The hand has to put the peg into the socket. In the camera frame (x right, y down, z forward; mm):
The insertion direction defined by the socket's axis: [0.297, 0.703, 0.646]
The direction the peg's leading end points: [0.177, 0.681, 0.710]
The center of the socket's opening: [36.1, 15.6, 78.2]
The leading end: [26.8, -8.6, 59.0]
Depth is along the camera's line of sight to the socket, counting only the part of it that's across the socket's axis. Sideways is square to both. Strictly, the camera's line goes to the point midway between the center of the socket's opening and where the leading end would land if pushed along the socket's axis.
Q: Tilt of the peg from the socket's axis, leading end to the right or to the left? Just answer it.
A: Left
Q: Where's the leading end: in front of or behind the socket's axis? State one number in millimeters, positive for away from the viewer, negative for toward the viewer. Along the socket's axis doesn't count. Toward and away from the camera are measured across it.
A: 2
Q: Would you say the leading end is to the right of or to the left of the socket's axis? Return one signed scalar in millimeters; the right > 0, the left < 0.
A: 0
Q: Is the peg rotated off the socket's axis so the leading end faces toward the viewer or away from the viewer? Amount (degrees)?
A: Away, 1 degree
